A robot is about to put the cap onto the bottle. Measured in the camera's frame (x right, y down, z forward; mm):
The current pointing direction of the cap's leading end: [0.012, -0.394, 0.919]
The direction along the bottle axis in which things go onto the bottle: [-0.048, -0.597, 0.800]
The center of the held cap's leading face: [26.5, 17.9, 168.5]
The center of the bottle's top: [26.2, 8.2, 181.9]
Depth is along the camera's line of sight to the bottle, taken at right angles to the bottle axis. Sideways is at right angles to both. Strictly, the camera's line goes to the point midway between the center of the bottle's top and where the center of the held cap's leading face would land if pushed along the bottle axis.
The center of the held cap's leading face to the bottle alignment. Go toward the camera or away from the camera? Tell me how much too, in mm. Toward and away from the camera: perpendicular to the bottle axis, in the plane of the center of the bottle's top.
Away, 0.4 mm
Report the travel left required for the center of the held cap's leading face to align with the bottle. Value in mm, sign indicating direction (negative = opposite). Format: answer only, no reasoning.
-0.4
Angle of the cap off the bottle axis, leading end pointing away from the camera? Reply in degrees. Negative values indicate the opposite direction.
14
